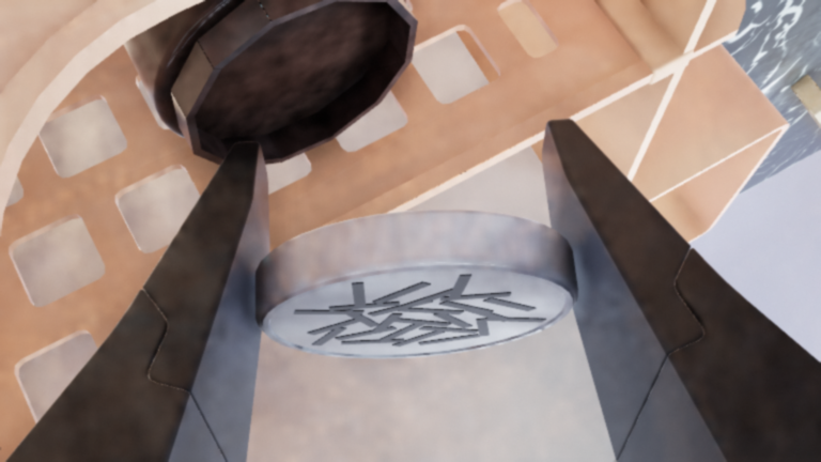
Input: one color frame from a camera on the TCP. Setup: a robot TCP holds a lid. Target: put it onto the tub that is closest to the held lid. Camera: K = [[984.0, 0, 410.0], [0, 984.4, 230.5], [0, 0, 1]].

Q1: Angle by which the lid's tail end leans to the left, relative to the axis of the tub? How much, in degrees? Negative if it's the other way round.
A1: 26
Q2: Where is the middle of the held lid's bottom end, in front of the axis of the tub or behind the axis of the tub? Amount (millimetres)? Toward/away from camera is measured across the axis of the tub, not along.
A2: behind, 2 mm
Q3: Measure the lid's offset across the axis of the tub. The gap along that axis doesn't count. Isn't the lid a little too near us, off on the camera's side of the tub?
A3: No
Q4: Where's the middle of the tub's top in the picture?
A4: [306, 87]
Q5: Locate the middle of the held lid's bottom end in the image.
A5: [413, 268]
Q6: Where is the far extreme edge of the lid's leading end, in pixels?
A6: [436, 310]
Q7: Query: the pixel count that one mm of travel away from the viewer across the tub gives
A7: 3.1
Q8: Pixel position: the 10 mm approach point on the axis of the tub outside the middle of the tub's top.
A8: [335, 134]
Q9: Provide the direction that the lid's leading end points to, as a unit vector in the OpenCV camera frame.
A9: [-0.07, -0.93, 0.36]
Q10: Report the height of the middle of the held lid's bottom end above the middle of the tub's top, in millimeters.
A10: 35 mm
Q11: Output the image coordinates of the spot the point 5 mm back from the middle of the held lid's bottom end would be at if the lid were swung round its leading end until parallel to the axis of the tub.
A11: [430, 294]
